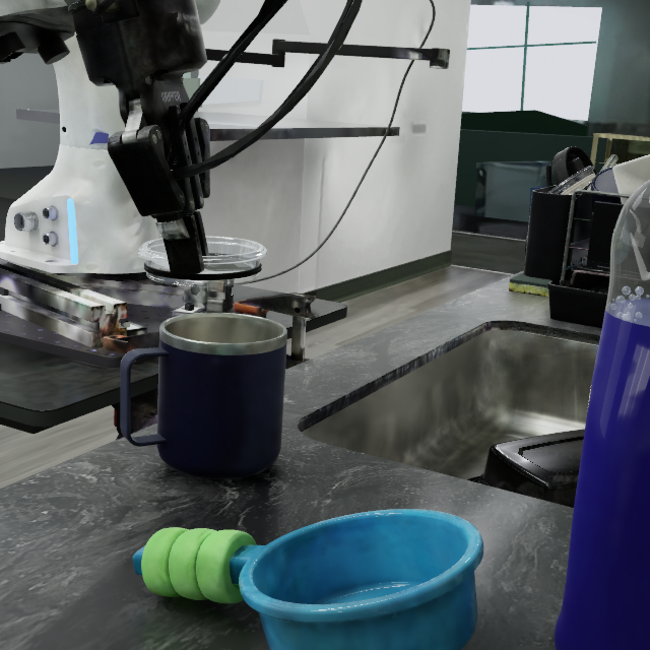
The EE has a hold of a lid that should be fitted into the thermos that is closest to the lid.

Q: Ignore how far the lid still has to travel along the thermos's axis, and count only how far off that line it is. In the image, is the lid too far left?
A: Yes
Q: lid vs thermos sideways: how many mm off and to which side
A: 16 mm, left
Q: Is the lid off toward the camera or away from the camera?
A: away from the camera
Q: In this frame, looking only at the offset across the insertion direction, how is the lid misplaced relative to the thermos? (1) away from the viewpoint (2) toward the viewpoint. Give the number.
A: 1
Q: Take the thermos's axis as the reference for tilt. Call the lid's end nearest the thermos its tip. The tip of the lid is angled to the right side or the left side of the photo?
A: It is angled to the right side.
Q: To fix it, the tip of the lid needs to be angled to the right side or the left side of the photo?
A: It needs to be angled to the left side.
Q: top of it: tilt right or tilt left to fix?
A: right
